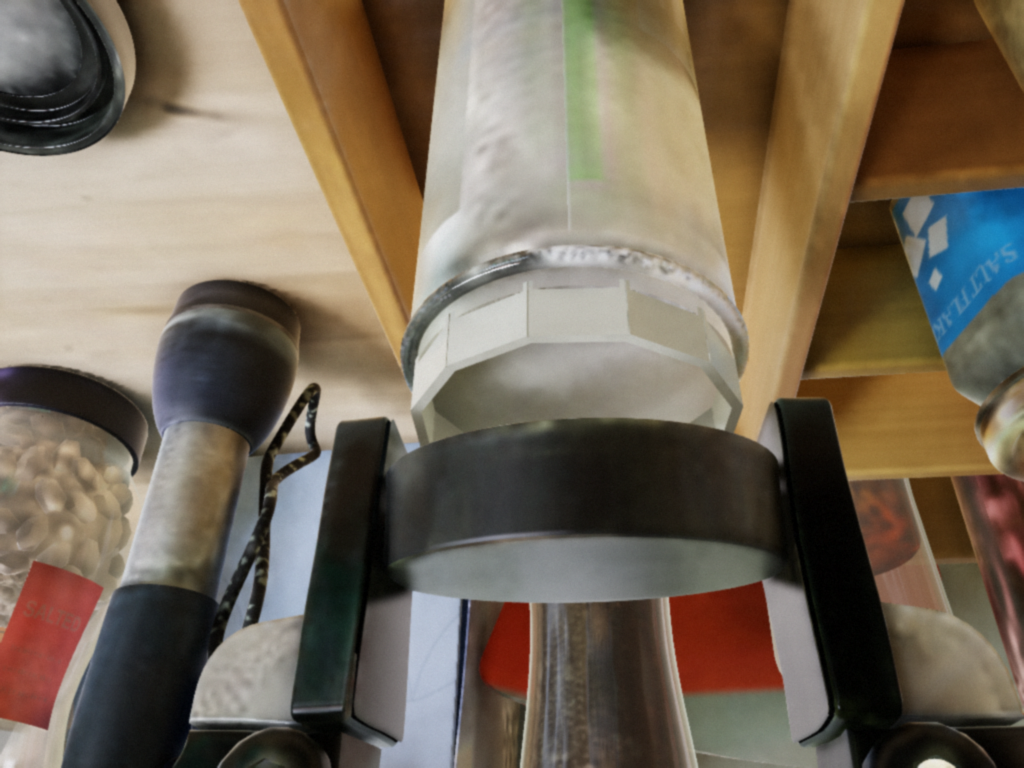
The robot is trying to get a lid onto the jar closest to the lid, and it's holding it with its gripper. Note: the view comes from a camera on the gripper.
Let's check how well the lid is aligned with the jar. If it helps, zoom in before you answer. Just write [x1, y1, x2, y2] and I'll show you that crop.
[210, 178, 800, 768]
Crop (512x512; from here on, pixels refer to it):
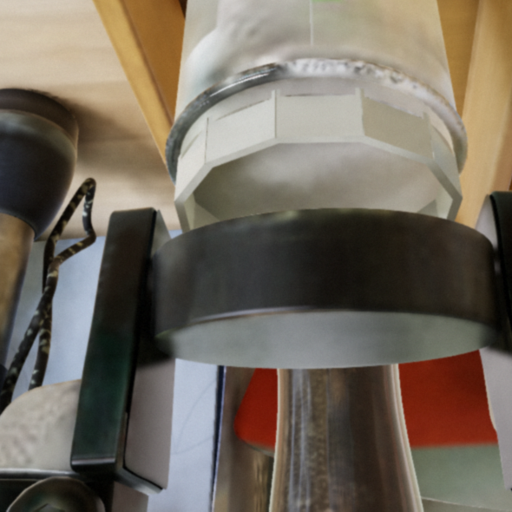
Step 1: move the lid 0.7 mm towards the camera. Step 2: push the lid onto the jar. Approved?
No. Tilt the lid's rear end 11.5° towards the camera, pivoting on its leading end. Then make that move, and guide it straight on.
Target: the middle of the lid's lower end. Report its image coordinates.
[320, 264]
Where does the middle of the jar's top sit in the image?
[316, 220]
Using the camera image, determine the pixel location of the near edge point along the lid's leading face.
[319, 207]
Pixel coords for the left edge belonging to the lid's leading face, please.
[155, 270]
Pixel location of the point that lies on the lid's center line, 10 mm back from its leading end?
[323, 331]
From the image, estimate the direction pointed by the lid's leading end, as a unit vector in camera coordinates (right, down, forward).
[-0.02, -0.92, 0.38]
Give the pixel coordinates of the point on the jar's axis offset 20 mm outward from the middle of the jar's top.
[320, 343]
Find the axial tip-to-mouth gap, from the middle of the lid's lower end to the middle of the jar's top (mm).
7.3
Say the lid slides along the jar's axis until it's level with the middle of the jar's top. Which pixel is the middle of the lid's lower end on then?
[318, 222]
